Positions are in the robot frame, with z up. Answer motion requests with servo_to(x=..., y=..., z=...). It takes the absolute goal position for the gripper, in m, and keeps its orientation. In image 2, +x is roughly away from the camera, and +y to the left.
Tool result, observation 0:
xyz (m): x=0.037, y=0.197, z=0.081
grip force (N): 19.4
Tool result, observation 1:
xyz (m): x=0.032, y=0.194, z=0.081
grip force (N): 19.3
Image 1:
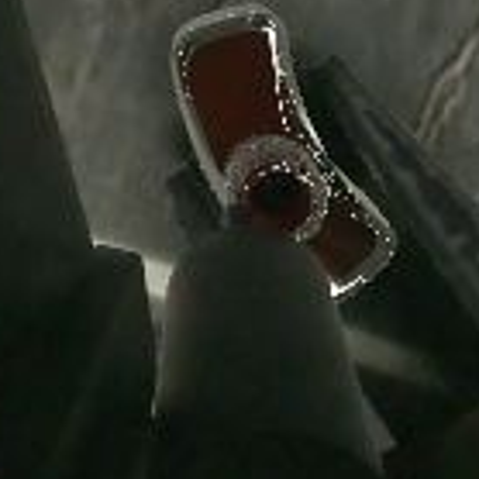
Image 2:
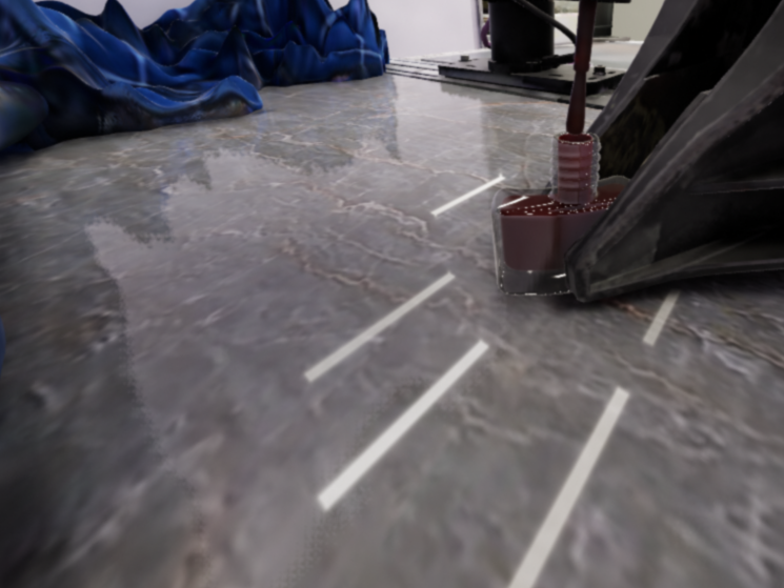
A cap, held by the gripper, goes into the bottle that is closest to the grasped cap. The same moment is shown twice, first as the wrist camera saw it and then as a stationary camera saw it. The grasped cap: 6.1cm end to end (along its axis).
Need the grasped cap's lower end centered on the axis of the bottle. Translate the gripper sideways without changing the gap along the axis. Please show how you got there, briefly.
Now at x=0.032, y=0.194, z=0.081
Move by x=0.005, y=-0.001, z=0.000
x: 0.032 + 0.005 = 0.037
y: 0.194 - 0.001 = 0.193
z: 0.081 + 0.000 = 0.081
Answer: servo_to(x=0.037, y=0.193, z=0.081)
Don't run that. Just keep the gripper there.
servo_to(x=0.032, y=0.194, z=0.081)
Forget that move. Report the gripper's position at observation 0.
x=0.037, y=0.197, z=0.081
